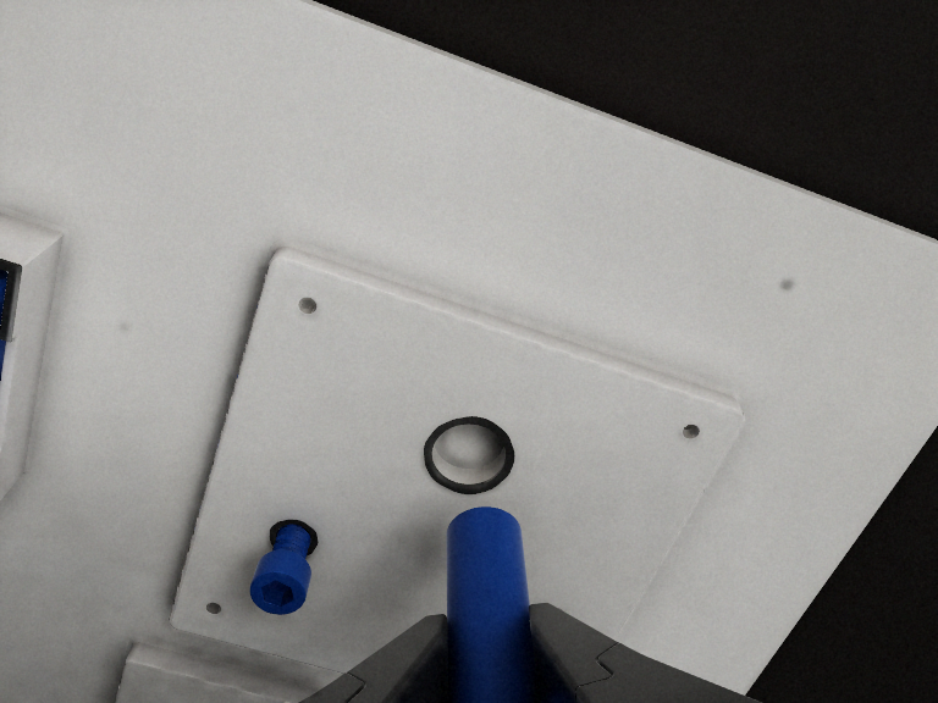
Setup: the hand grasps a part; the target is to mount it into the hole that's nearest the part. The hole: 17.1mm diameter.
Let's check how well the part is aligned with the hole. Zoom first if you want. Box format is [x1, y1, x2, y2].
[330, 303, 730, 703]
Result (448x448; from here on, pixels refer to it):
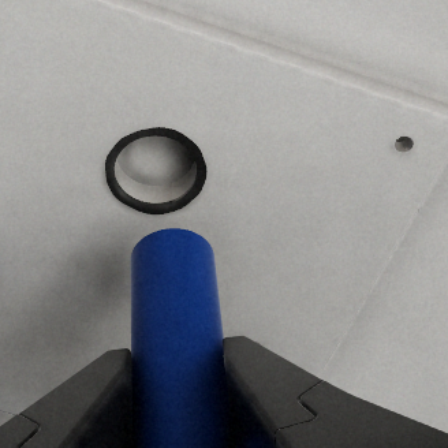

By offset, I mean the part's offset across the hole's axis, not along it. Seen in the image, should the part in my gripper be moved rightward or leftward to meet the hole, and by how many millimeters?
Leftward, 3.3 mm

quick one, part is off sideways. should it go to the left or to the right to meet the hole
to the left

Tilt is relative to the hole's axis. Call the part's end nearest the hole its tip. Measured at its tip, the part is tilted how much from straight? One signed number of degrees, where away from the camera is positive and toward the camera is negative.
-5.1°

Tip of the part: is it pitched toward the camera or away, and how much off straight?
Toward, 5.1°

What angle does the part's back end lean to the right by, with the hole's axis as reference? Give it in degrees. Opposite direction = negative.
2.0

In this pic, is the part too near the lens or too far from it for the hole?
Too far
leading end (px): (172, 258)
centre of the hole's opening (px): (155, 171)
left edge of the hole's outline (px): (113, 171)
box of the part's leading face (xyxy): [130, 226, 214, 288]
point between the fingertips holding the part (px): (187, 360)
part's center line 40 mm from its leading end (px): (183, 437)
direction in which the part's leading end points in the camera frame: [-0.03, -0.53, 0.85]
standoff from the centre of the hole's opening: 19.9 mm
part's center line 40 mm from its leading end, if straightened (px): (174, 422)
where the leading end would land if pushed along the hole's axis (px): (171, 198)
